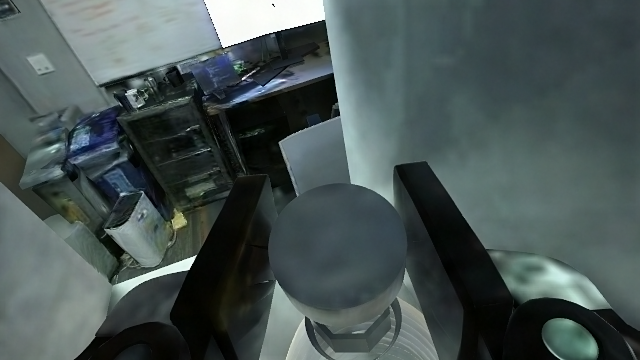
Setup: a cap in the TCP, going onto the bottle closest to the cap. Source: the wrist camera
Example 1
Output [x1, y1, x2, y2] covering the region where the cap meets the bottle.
[240, 90, 510, 360]
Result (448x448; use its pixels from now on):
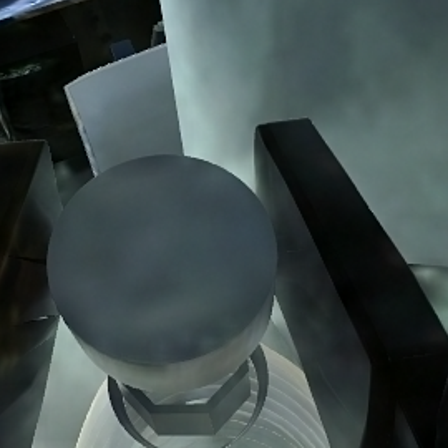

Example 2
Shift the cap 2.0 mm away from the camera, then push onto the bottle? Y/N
No. Swing the cap's top 12 deg away from the camera, pivoting on its lower end. Then make that move, and slide it straight on.

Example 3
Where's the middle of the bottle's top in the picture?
(179, 347)

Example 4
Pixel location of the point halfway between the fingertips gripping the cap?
(157, 184)

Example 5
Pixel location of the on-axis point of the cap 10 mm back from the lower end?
(159, 249)

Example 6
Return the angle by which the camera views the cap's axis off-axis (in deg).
24 deg

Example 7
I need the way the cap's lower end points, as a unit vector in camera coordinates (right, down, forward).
[0.15, 0.60, 0.78]

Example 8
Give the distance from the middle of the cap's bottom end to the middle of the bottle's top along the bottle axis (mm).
19.7 mm

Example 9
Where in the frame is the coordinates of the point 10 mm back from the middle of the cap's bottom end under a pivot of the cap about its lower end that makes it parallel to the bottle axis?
(156, 235)
